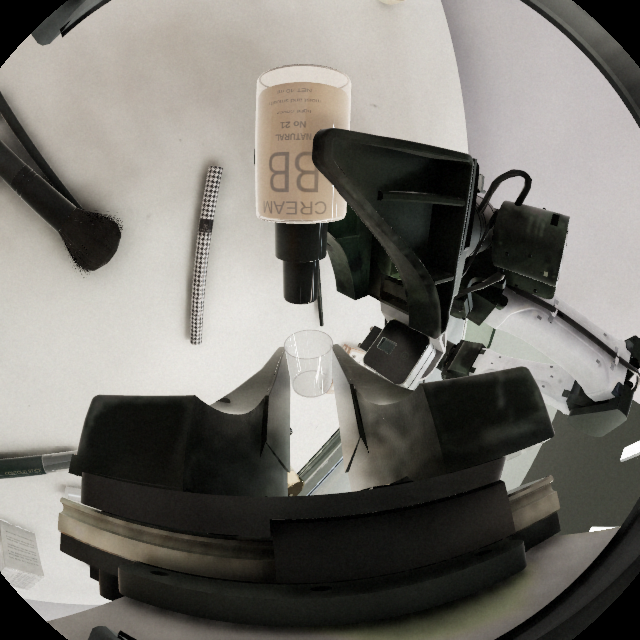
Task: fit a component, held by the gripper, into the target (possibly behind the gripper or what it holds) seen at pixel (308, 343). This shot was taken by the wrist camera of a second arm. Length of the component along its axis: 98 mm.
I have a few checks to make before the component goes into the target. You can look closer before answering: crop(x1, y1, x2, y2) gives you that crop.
crop(210, 170, 470, 430)
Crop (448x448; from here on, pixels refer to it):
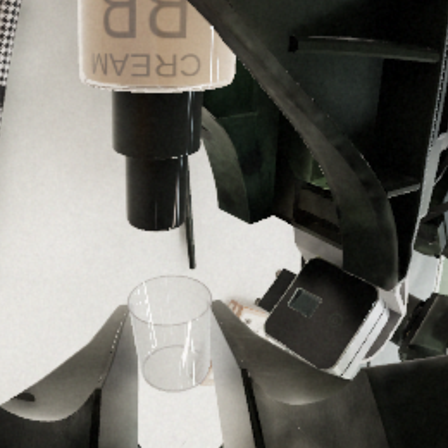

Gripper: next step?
Swing the component's back end 4 degrees left and 2 degrees toward the camera, pivoting on its leading end. Move the component 2 mm right and 13 mm toward the camera. Then slide it straight in.

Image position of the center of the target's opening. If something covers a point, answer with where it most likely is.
(169,298)

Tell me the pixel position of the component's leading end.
(156,220)

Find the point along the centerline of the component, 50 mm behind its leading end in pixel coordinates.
(157,30)

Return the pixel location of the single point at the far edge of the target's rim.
(167,275)

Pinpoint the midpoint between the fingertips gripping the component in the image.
(131,5)

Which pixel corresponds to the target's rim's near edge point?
(172,324)

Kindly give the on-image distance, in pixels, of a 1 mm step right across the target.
3.8

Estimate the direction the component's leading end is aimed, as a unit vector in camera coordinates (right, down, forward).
[-0.03, 0.87, 0.49]

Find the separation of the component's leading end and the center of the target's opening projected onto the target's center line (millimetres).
17 mm

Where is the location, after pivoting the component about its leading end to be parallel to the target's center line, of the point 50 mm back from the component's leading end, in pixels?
(142,31)

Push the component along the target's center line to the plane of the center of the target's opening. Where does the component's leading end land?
(160,272)

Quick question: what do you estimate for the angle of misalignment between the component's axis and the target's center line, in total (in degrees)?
5 degrees
